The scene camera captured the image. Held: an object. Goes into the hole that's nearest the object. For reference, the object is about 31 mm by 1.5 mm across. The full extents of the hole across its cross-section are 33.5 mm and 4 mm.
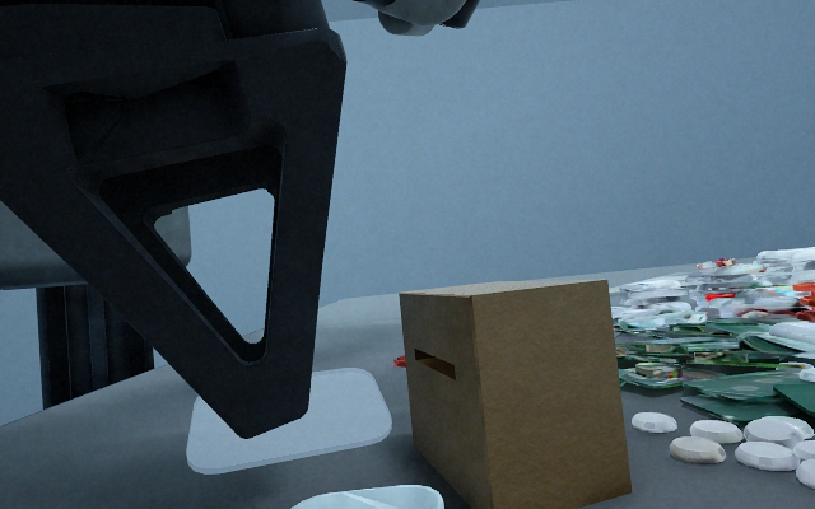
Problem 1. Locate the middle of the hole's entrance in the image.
(432, 362)
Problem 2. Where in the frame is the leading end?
(382, 397)
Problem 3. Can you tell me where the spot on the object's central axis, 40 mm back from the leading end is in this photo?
(222, 423)
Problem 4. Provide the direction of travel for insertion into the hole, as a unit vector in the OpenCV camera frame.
[0.95, -0.08, 0.30]
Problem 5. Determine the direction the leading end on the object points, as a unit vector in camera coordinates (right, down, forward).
[0.95, -0.06, 0.31]
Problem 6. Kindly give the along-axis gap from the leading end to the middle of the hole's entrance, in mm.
17 mm
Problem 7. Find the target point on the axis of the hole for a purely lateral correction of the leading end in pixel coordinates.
(376, 371)
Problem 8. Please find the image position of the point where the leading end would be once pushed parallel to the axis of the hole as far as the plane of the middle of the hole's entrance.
(440, 387)
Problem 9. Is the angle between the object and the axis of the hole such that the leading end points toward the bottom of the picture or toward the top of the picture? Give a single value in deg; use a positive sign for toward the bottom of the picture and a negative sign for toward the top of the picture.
1
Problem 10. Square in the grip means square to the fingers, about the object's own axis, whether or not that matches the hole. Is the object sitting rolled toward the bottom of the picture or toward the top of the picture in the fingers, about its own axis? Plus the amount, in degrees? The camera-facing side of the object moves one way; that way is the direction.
Down, 22°
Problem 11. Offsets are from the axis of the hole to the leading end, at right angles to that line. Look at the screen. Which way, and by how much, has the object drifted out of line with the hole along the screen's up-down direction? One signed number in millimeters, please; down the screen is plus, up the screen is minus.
+7 mm
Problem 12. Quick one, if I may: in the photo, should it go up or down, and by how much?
Up, 7 mm
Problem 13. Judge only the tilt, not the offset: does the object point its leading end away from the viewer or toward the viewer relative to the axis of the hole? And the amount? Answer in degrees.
Away, 1°
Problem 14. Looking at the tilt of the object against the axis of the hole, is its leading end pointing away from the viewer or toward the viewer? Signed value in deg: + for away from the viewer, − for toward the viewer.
1
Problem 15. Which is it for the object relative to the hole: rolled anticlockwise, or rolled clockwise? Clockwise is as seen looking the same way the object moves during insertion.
Clockwise
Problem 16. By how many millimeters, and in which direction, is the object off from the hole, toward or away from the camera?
3 mm toward the camera
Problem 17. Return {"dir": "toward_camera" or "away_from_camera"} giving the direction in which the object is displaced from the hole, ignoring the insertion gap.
{"dir": "toward_camera"}
